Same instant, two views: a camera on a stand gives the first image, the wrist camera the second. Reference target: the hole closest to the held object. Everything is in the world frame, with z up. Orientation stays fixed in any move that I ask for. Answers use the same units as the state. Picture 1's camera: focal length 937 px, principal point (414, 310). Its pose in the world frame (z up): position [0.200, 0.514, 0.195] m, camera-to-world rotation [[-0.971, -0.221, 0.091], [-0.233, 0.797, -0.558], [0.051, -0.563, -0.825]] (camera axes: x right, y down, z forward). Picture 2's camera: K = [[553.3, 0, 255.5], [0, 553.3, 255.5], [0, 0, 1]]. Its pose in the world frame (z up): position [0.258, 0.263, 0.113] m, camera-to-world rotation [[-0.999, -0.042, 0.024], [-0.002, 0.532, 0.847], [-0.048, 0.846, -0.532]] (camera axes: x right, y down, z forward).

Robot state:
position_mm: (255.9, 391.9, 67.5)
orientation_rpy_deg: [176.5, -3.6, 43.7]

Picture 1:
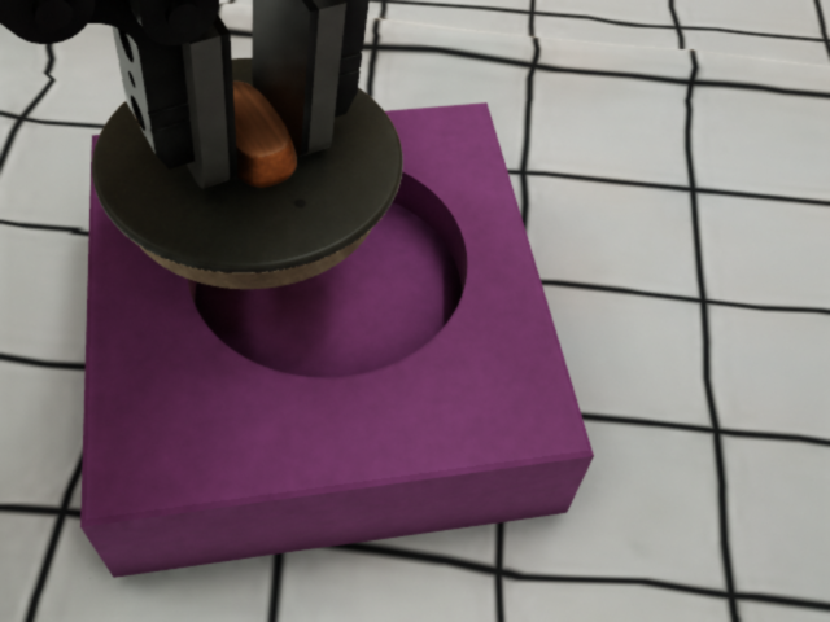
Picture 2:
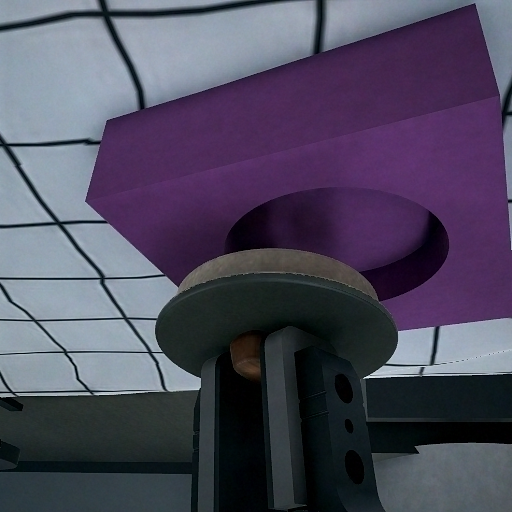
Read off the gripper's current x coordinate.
255.9 mm

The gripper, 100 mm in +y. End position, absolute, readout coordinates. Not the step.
(255.9, 491.9, 67.5)
